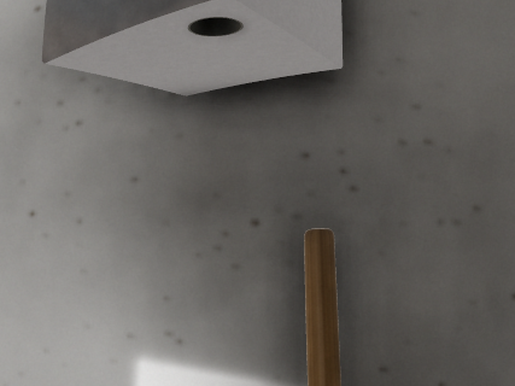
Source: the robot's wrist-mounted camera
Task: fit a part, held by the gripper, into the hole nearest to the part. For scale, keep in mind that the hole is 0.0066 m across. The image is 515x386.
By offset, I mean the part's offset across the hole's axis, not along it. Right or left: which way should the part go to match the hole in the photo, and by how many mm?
Left, 13.4 mm

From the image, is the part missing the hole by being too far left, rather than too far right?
No

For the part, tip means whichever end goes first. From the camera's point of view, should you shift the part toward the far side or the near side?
The near side

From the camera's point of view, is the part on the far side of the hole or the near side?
The far side

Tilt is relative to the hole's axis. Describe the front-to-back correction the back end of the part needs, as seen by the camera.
Leaning toward the camera

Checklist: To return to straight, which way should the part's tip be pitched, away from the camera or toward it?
The tip should be pitched 2° away from the camera.

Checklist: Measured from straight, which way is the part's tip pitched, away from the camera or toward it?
The tip is pitched 2° toward the camera.
